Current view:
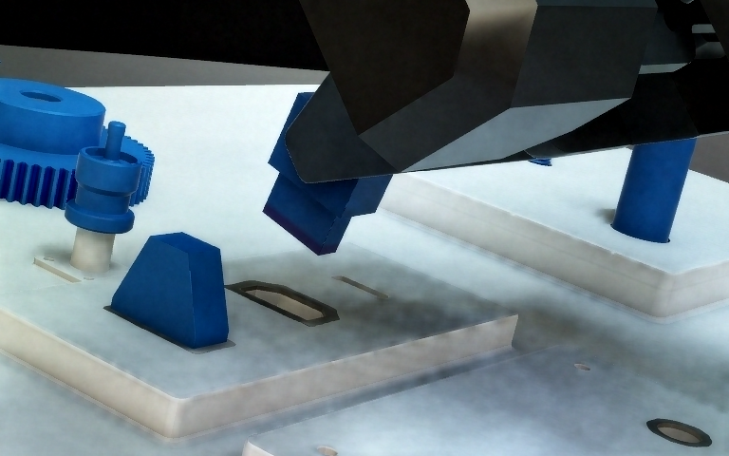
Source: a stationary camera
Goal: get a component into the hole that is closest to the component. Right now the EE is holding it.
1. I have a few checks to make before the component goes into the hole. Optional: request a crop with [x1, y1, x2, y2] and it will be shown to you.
[140, 100, 400, 360]
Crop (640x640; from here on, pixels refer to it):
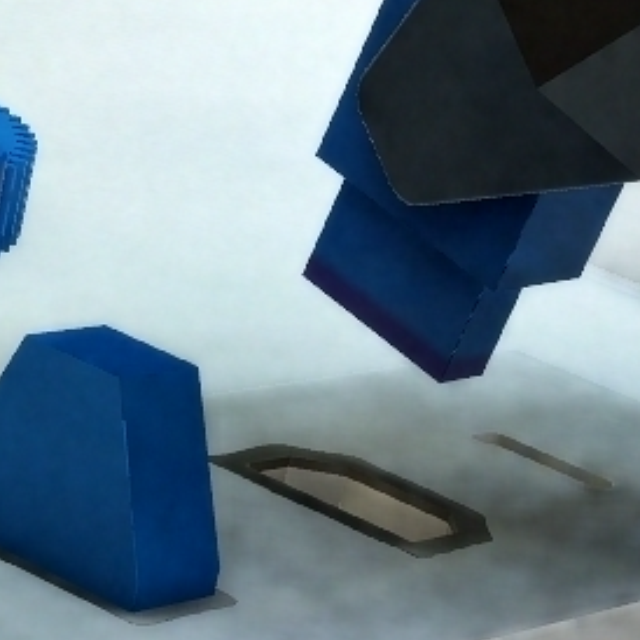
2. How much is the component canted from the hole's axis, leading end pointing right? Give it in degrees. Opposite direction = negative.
-11
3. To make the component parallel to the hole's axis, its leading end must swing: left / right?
Right
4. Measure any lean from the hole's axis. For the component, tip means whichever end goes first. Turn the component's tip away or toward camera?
toward
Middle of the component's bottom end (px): x=398, y=323
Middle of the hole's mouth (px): x=363, y=495
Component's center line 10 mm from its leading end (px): x=445, y=221
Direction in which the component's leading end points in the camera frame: [-0.39, 0.83, 0.39]
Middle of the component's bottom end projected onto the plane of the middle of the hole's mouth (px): x=359, y=495
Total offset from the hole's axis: 0.3 mm
